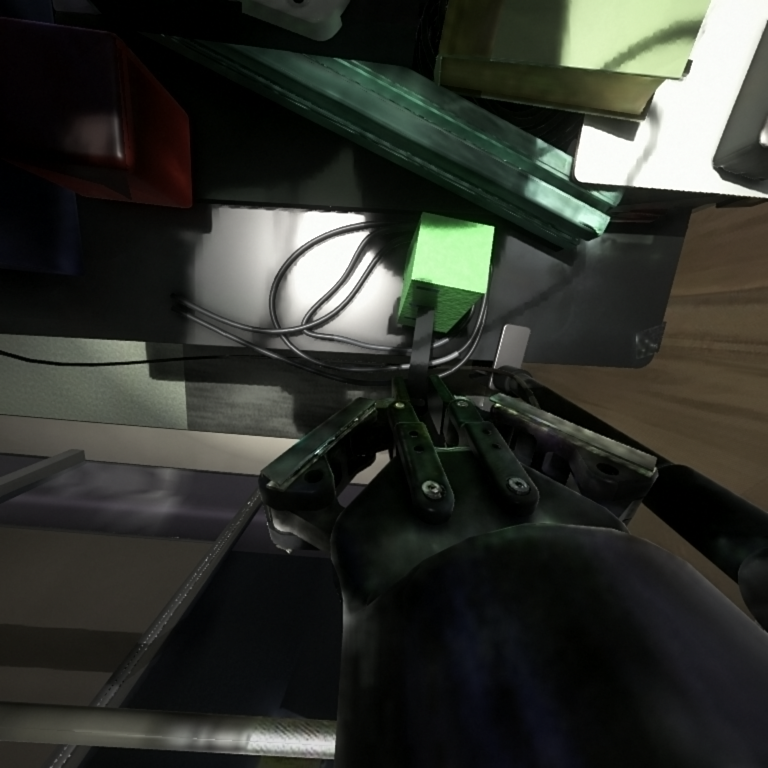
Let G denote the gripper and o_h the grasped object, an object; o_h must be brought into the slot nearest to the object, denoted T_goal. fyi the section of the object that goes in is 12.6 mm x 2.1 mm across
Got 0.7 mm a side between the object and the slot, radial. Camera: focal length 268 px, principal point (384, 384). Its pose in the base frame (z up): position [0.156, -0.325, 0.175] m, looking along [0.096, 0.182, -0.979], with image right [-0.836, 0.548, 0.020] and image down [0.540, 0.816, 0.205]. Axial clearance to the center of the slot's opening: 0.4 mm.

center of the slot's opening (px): (419, 306)
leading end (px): (426, 306)
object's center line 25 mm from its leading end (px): (422, 337)
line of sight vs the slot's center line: 66°
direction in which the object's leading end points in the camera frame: [0.16, -0.95, 0.26]
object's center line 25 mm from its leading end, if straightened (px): (421, 338)
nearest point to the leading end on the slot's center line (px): (419, 306)
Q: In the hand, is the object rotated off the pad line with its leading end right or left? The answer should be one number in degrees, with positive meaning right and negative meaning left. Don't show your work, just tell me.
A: 11
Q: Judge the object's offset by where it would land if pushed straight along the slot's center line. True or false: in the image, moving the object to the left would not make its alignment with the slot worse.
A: True
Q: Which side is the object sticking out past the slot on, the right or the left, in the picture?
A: right
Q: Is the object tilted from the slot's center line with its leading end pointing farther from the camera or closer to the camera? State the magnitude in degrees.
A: 8° farther
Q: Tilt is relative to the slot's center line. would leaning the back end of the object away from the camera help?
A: yes
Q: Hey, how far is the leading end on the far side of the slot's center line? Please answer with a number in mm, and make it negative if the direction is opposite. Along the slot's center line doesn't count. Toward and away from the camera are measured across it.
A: -2.0
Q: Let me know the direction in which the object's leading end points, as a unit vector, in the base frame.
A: [-0.62, -0.64, -0.45]
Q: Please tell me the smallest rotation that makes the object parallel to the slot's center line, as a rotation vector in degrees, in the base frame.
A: [-6, 6, 0]
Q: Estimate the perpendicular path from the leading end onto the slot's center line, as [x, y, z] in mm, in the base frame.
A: [4.2, -2.8, -2.7]
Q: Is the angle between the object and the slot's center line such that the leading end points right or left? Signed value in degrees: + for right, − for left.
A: -1
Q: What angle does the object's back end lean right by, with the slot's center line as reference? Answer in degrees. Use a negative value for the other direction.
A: 1
